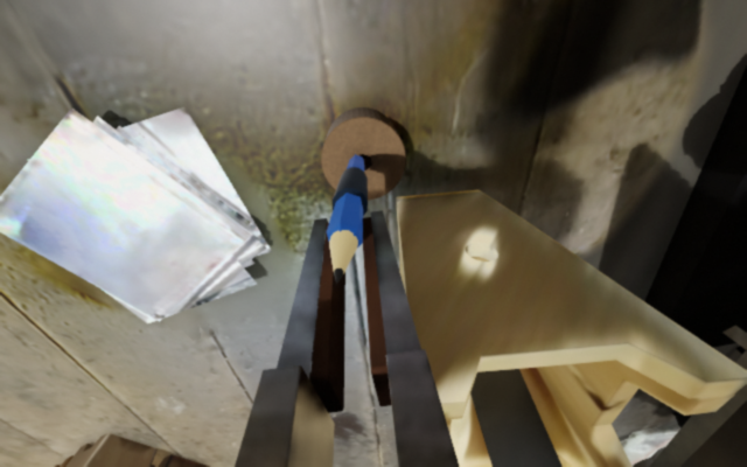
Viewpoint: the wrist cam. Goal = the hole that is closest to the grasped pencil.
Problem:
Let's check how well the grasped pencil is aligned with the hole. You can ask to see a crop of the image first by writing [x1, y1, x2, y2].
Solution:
[280, 90, 400, 210]
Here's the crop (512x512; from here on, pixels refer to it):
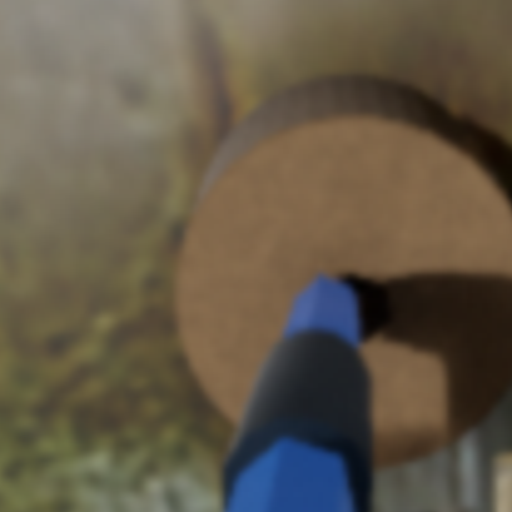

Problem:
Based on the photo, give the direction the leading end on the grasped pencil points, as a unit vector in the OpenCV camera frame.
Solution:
[-0.03, -0.41, 0.91]

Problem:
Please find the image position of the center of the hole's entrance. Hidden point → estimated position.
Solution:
(357, 309)

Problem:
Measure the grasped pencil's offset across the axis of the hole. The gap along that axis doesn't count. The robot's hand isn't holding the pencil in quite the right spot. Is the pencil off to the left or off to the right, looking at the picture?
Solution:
It's off to the left.

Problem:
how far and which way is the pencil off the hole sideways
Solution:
4.2 mm left

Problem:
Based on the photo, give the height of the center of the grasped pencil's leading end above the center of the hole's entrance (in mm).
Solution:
2.8 mm

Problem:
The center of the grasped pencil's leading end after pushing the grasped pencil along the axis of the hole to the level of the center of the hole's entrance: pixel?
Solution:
(327, 303)

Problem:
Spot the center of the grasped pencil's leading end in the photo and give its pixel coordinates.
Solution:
(327, 309)

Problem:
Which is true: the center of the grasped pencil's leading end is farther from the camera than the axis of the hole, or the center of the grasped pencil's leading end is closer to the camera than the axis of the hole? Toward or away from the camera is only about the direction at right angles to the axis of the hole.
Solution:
Closer

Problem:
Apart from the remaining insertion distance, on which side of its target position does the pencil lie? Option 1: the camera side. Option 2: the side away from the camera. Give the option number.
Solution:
1

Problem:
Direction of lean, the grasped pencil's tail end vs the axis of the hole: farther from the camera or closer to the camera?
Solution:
Closer

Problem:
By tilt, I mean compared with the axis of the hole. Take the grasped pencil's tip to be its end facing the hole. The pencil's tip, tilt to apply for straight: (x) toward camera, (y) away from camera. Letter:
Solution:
x

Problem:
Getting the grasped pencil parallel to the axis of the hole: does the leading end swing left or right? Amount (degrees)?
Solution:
Left, 1°

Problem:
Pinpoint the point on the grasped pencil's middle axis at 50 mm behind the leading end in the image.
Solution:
(313, 397)
